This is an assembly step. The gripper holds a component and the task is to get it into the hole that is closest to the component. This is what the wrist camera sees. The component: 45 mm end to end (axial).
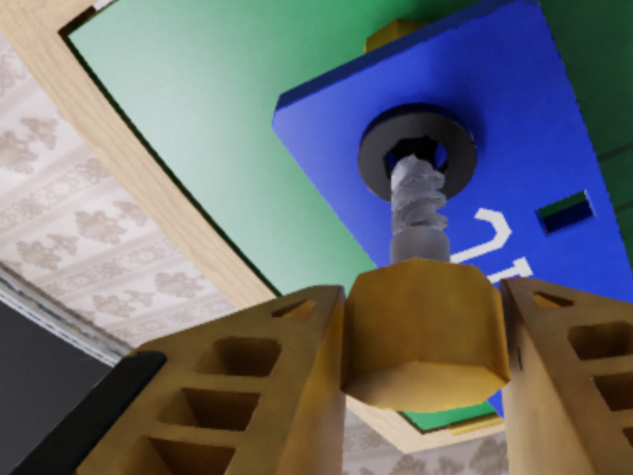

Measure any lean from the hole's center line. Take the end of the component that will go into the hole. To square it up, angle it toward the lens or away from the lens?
Away from the lens
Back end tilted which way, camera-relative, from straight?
Away from the camera.
